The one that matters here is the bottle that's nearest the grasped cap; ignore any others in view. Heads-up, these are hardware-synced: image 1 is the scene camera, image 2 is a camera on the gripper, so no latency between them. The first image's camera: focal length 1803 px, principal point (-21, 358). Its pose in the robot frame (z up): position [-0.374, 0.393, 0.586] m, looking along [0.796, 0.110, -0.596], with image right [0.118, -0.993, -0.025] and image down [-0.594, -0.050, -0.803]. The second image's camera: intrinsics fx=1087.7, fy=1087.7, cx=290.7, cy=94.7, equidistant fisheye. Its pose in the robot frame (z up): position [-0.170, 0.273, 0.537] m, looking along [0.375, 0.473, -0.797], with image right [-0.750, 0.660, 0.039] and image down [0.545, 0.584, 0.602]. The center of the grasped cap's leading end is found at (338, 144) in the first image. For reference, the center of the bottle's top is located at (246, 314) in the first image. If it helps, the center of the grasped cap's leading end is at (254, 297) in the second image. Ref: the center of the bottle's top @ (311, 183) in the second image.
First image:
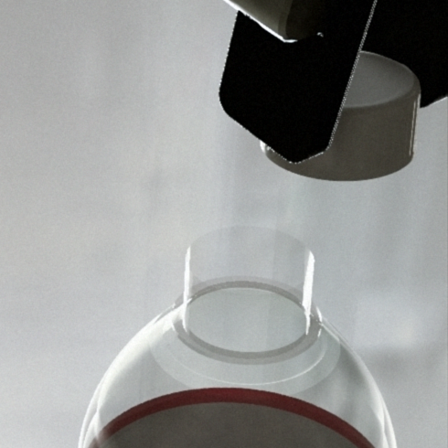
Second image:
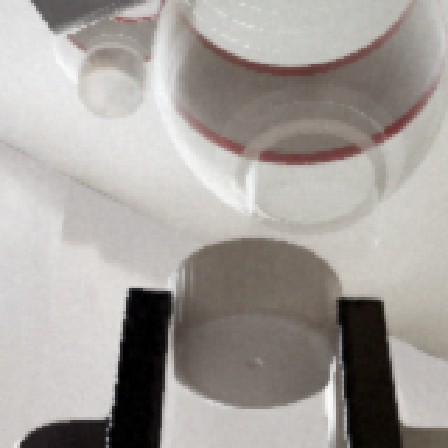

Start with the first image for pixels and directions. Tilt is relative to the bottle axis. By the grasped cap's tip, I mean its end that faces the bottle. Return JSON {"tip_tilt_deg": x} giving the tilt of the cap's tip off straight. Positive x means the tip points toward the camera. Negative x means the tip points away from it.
{"tip_tilt_deg": 2}

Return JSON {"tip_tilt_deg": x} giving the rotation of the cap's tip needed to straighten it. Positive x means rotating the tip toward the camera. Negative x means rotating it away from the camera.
{"tip_tilt_deg": -2}

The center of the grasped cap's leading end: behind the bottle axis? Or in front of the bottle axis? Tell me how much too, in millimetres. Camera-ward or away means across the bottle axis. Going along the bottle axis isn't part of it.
Behind, 3 mm

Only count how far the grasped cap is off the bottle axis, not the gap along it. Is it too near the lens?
No

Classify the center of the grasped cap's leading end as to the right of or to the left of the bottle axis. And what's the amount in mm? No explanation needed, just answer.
Right, 14 mm
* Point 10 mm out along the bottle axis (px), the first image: (249, 271)
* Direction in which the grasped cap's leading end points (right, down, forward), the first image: [0.04, 0.83, 0.56]
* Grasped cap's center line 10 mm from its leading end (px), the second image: (254, 348)
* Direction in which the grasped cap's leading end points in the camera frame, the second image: [-0.02, -0.64, 0.77]
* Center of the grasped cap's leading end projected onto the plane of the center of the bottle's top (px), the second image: (251, 147)
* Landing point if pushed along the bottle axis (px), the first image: (320, 311)

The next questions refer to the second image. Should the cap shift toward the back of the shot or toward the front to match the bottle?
Toward the back

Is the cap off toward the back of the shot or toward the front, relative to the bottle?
Toward the front

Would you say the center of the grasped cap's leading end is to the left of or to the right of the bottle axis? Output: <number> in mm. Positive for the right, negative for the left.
-11
